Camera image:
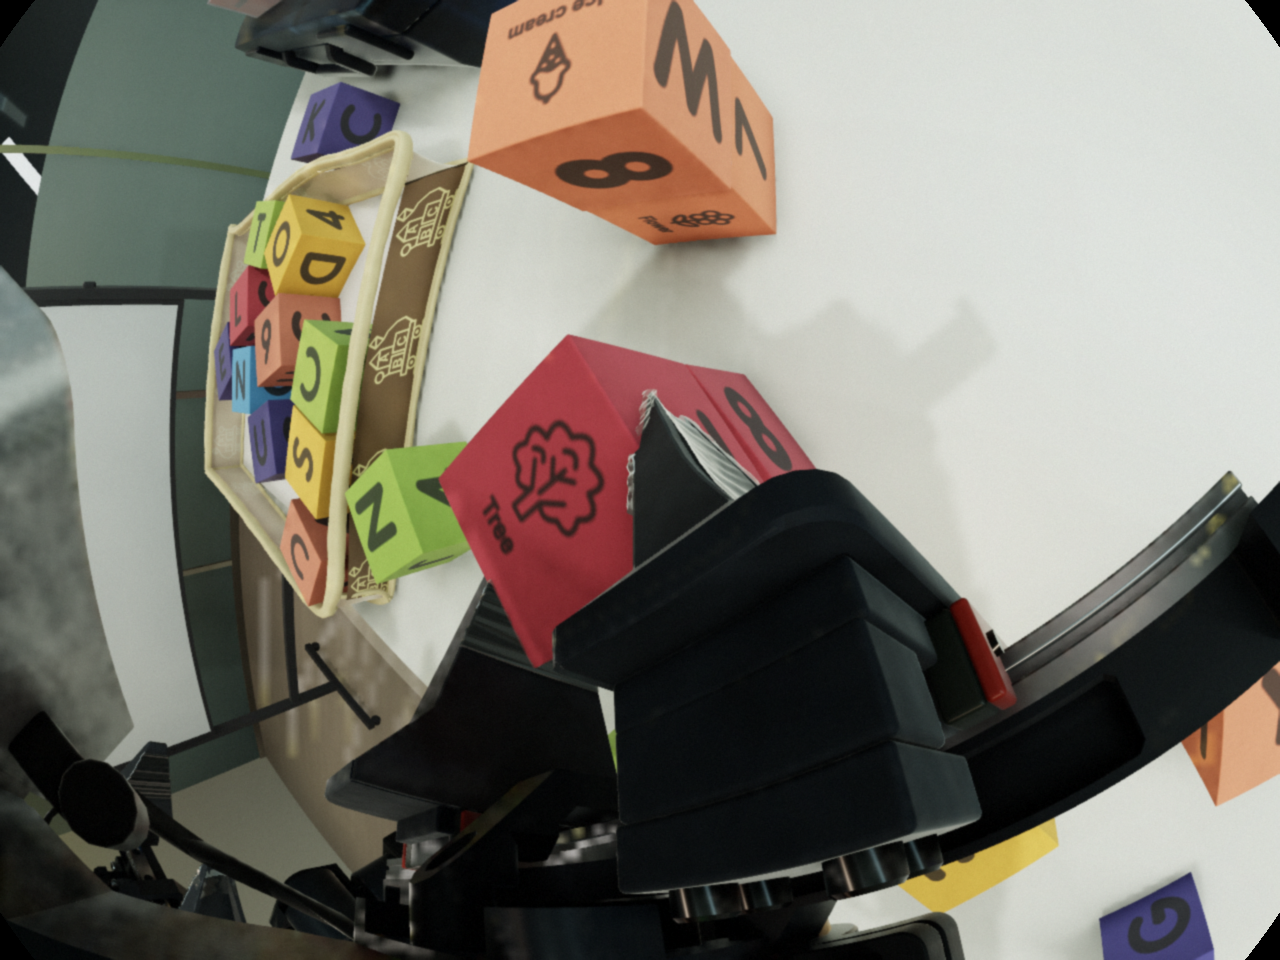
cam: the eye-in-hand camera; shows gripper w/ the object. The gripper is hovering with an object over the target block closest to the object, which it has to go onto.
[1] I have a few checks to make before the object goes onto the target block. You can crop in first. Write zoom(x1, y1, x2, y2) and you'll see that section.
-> zoom(450, 350, 830, 730)
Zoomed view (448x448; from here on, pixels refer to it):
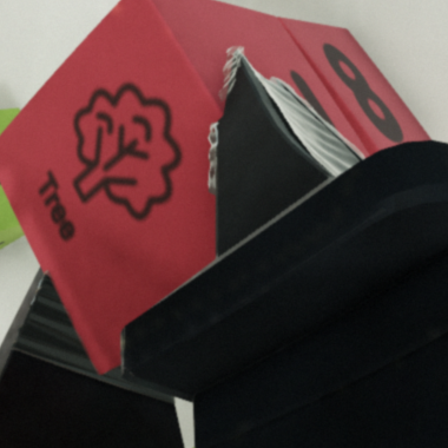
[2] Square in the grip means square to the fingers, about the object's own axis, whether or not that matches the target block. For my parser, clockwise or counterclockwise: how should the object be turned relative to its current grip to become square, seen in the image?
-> counterclockwise
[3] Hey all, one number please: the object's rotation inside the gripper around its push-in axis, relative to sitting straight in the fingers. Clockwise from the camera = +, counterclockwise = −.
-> 2°
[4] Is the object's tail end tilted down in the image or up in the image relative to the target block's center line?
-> Up
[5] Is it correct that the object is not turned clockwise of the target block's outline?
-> No
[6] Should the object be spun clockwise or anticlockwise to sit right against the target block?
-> anticlockwise
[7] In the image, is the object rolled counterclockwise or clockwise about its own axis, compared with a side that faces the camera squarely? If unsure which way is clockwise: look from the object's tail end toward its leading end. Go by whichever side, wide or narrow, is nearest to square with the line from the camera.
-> Counterclockwise
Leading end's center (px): [254, 166]
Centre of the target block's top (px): [265, 164]
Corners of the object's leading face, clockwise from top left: [137, 138], [276, 15], [400, 200], [234, 305]
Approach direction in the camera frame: [0.50, -0.12, 0.86]
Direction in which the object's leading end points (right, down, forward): [0.51, -0.07, 0.85]
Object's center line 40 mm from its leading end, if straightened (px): [150, 198]
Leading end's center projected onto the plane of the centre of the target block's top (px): [263, 163]
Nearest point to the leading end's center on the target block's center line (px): [256, 167]
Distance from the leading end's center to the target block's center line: 0 mm
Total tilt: 3 degrees
